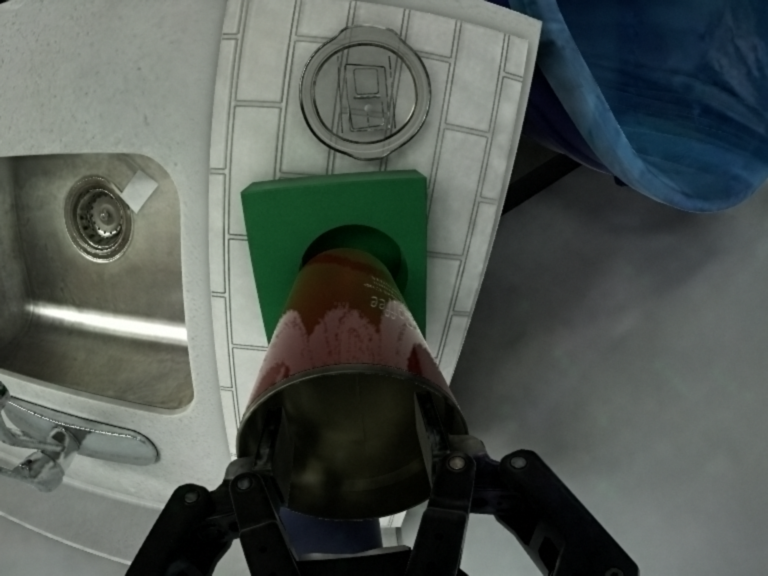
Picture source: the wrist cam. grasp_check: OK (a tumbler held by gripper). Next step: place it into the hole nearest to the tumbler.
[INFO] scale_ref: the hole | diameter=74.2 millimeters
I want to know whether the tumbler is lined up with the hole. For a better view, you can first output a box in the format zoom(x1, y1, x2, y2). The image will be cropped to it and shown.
zoom(170, 176, 570, 576)
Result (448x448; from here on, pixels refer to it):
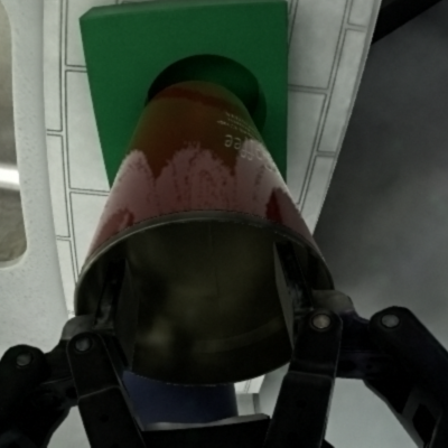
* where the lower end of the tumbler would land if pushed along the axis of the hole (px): (195, 131)
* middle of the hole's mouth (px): (205, 113)
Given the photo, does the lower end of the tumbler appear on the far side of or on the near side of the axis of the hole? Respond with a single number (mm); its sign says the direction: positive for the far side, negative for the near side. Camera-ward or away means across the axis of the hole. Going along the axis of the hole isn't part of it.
+11.4
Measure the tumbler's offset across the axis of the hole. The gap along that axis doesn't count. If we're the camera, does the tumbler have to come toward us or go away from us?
toward us
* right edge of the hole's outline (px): (266, 109)
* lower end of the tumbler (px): (195, 134)
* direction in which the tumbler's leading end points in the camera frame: [-0.11, -0.41, 0.90]
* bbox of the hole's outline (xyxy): [144, 54, 266, 166]
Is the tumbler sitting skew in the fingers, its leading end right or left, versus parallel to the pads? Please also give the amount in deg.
left, 0.6 degrees
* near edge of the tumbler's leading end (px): (190, 80)
